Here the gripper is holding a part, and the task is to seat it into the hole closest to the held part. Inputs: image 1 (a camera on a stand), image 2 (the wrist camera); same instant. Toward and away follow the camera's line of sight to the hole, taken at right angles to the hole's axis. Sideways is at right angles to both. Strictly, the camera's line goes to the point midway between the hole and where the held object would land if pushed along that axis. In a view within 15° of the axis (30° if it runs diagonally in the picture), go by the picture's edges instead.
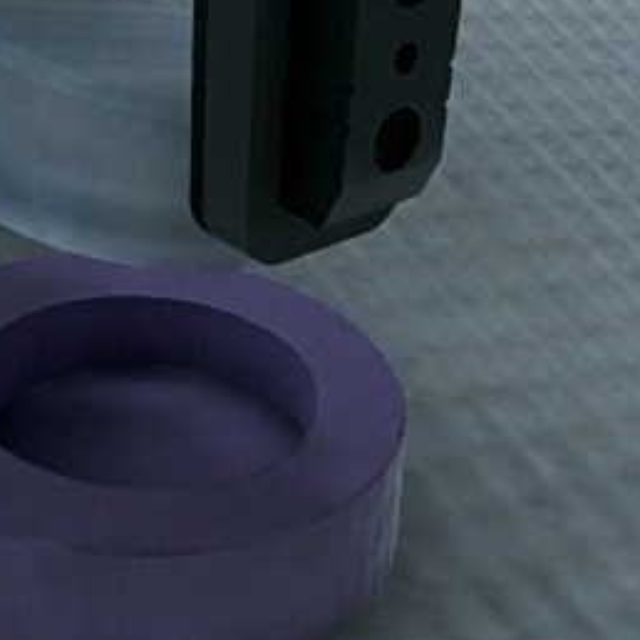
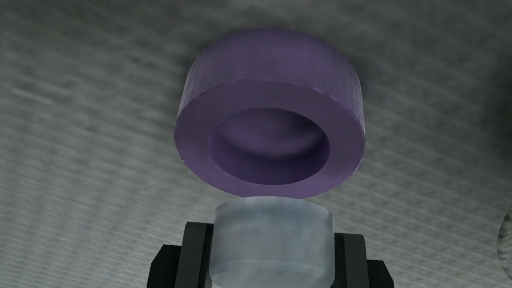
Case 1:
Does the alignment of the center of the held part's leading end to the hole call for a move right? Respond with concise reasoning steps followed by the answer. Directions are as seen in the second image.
Leading end at (273, 218), hole at (268, 150)
Gap along the axis ≈ 21.3 mm
Pushed straight in, it lands at (277, 154)
Its miss has a component of 9.3 px right
Scale that way ≈ 3.48 px/mm
Offset = 9.3 / 3.48 = 2.7 mm
So: no
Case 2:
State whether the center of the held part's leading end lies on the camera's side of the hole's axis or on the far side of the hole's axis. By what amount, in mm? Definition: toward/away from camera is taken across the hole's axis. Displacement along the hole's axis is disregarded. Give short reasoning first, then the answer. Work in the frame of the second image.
The second image: leading end at (273, 218), hole at (268, 150)
The first image: leading end at (132, 201), hole at (149, 386)
Let g be the gap along the axis, d the offset away from the second image's camera, and s the offset to the right in the second image
s ≈ 2.7 mm
In the second image it looks 17.8 mm out along the axis: 0.78 g + 0.63 d - 0.01 s = 17.8
In the first image it looks -0.4 mm across the axis (right is positive): 0.72 d - 0.69 s = -0.4
Solving: g = 21.2 mm, d = 2.0 mm
So: far side, 2.0 mm
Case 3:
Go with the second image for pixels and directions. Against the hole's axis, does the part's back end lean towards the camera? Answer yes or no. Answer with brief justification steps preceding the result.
Leading end at (273, 218)
10 mm back along its center line: (271, 256)
If it were straight, that would be at (271, 253)
The difference has a component of 3.6 px away from the camera
At about 1.84 px/mm, that's 3.6 / 1.84 = 2.0 mm
Its back end leans asin(2.0 / 10) = 12° that way, so its leading end points towards the camera
So: no
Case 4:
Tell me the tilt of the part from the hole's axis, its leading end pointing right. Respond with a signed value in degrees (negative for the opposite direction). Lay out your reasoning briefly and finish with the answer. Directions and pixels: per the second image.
Leading end at (273, 218)
10 mm back along its center line: (271, 256)
If it were straight, that would be at (271, 253)
The difference has a component of 0.8 px right
At about 4.01 px/mm, that's 0.8 / 4.01 = 0.2 mm
Its back end leans asin(0.2 / 10) = 1° that way, so its leading end points left
So: -1
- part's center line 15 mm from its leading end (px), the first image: (144, 58)
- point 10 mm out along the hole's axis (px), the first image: (144, 311)
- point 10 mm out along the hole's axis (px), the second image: (266, 178)
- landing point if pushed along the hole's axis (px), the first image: (143, 368)
